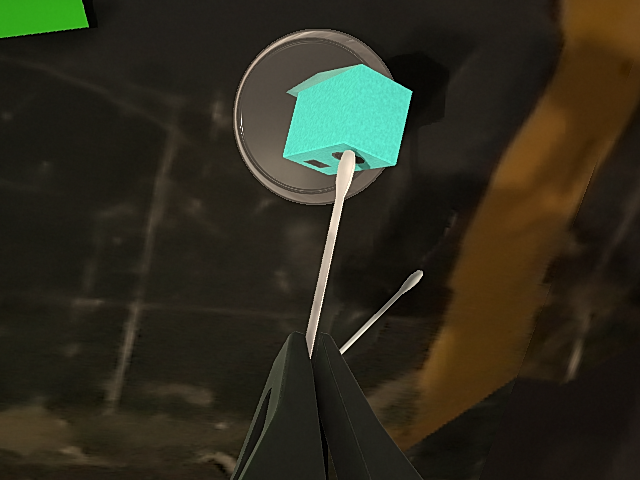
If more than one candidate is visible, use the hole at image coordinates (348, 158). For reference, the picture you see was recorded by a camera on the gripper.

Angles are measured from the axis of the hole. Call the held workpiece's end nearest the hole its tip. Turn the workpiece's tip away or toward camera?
toward
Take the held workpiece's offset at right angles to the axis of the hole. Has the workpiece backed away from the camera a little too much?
No
